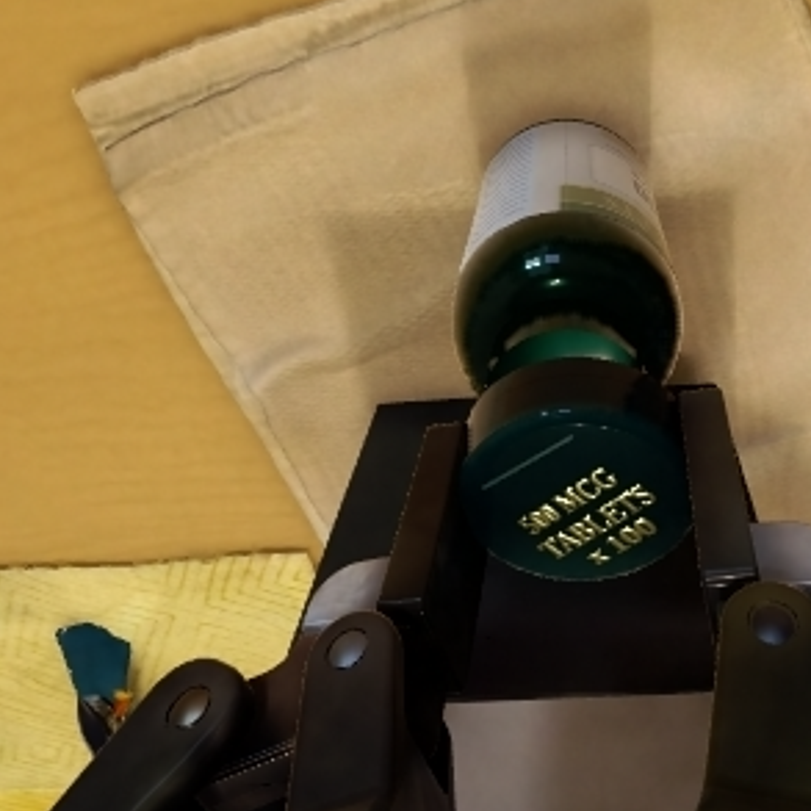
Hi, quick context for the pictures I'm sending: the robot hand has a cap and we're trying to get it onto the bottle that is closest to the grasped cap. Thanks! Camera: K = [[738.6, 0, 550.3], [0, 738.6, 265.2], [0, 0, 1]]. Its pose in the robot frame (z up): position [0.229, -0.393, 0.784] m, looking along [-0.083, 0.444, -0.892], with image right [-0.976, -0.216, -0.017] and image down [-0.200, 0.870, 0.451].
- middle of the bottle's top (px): [566, 400]
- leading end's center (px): [577, 443]
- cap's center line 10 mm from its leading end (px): [577, 487]
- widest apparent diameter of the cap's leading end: 225 px
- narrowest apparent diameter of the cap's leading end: 165 px
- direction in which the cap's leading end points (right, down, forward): [0.02, -0.51, 0.86]
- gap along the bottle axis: 8 mm
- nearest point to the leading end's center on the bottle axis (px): [567, 427]
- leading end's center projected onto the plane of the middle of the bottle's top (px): [576, 415]
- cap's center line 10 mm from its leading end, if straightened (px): [578, 484]
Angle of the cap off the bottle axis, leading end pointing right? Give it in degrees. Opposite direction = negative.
0
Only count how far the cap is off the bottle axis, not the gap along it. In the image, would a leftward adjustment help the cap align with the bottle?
Yes
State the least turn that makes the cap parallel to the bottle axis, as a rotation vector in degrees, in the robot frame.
[4, 1, 0]
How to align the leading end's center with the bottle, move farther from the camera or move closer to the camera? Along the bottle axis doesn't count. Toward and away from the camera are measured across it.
closer
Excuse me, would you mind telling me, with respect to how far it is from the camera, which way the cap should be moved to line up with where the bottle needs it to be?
Nearer the camera
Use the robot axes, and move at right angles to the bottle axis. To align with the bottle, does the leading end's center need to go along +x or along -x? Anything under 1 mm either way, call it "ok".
+x
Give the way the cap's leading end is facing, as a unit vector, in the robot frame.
[0.01, -0.07, -1.00]
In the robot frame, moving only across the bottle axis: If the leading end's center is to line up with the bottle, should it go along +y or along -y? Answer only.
-y
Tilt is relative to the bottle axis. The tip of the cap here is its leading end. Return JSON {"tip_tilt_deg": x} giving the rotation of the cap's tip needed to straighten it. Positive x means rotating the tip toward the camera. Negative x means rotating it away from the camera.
{"tip_tilt_deg": -4}
